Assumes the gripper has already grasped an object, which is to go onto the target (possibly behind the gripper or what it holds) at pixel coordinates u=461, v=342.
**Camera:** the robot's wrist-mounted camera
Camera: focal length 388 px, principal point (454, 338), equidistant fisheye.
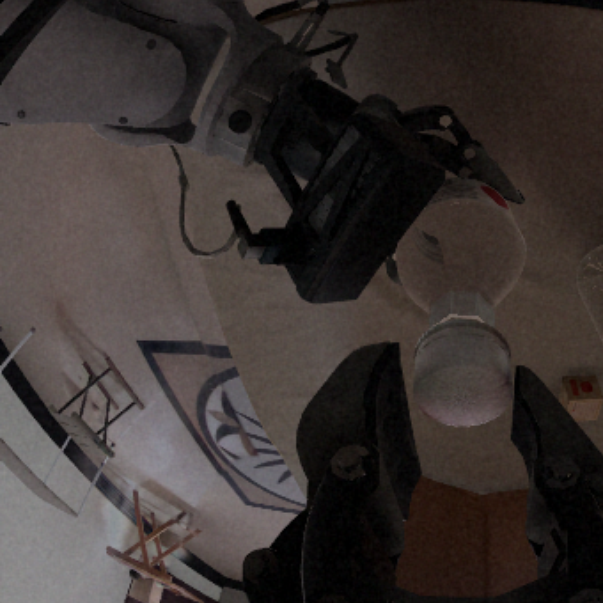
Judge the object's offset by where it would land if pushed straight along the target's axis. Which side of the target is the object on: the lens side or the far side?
the lens side
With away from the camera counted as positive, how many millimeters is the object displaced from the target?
-5 mm
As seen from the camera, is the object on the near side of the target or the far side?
near
